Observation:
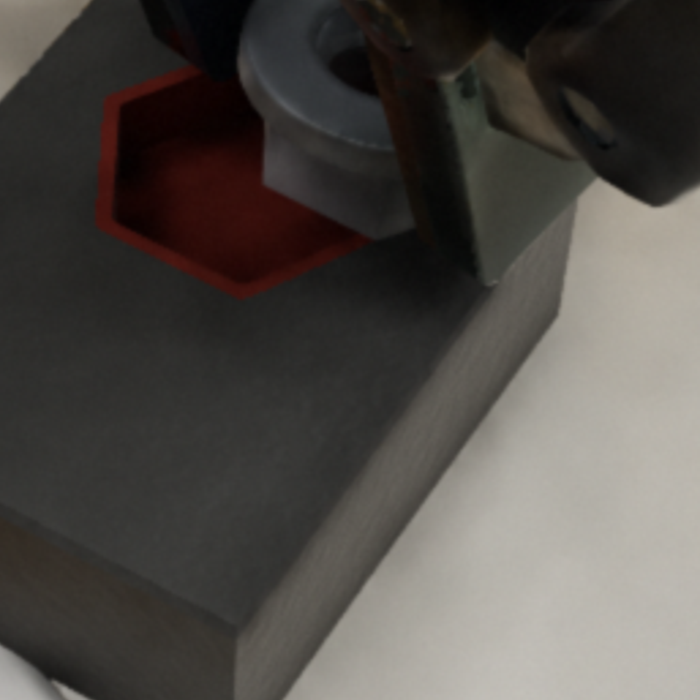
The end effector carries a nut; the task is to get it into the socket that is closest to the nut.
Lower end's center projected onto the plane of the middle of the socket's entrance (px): [372, 184]

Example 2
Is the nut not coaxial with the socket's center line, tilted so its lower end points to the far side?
No

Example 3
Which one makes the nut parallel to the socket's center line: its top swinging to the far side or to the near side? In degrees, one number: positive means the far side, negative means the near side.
-6

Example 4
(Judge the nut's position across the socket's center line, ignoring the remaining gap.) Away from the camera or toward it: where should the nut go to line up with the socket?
Away from it

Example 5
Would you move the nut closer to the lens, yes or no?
No
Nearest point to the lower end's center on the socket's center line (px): [248, 136]
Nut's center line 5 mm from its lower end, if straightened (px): [378, 113]
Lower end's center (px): [374, 153]
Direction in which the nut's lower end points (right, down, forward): [-0.18, 0.63, 0.76]
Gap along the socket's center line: 4.0 mm
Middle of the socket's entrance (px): [246, 167]
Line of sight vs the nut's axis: 47°

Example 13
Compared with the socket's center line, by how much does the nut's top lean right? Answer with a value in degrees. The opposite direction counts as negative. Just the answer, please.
3
